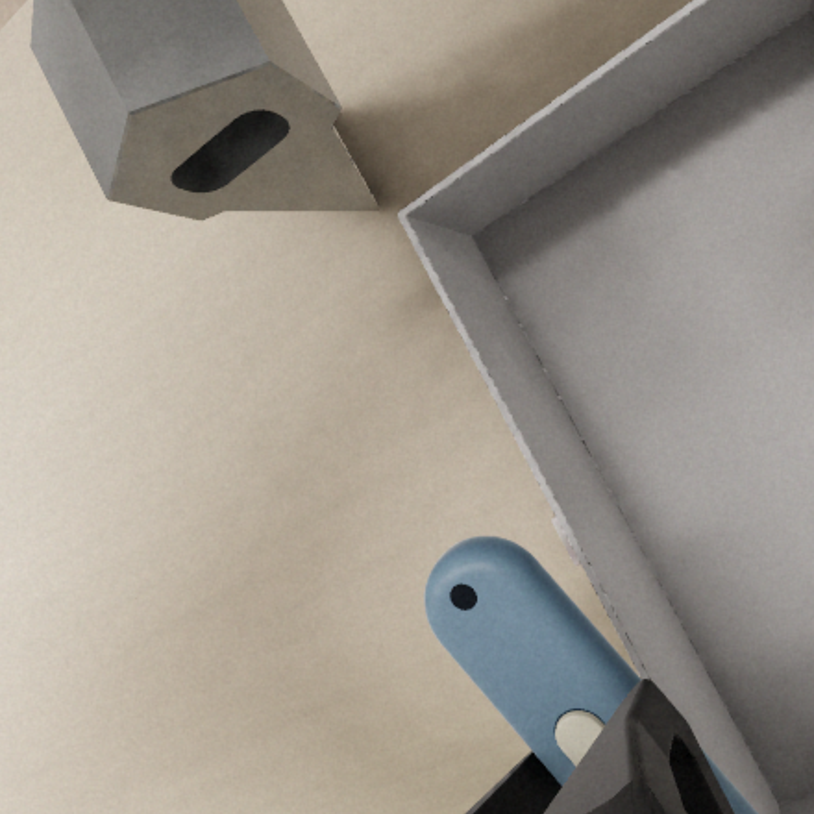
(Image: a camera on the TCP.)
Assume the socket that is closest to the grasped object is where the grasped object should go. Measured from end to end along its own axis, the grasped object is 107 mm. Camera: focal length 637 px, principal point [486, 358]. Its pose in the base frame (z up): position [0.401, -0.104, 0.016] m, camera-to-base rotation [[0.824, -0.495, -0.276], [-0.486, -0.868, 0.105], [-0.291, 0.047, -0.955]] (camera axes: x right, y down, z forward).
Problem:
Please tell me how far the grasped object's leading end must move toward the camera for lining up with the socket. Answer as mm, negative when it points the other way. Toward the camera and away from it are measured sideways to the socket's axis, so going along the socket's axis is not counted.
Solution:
-14
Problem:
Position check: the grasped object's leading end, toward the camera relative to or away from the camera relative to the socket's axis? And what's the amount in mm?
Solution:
toward, 14 mm
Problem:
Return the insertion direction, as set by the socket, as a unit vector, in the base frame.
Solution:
[0.00, 1.00, 0.00]
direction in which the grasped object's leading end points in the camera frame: [-0.66, -0.75, 0.03]
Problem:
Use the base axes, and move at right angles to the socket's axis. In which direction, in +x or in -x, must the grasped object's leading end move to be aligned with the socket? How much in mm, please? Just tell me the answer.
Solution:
-x, 7 mm
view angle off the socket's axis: 59°
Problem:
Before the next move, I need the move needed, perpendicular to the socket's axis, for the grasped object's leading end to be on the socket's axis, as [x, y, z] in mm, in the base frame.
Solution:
[-6.8, 0.0, -11.7]
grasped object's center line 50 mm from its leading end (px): [586, 715]
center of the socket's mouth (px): [231, 153]
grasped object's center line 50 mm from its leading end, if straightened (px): [551, 749]
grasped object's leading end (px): [446, 552]
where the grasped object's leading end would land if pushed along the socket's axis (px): [219, 126]
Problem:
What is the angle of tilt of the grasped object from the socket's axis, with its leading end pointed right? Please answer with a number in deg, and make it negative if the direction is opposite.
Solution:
-12
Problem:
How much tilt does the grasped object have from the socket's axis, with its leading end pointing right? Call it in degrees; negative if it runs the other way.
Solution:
-12
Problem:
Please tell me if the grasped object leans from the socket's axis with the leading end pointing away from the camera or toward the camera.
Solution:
toward
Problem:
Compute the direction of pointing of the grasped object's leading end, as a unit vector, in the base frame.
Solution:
[-0.18, 0.98, 0.13]
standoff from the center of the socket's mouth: 121 mm
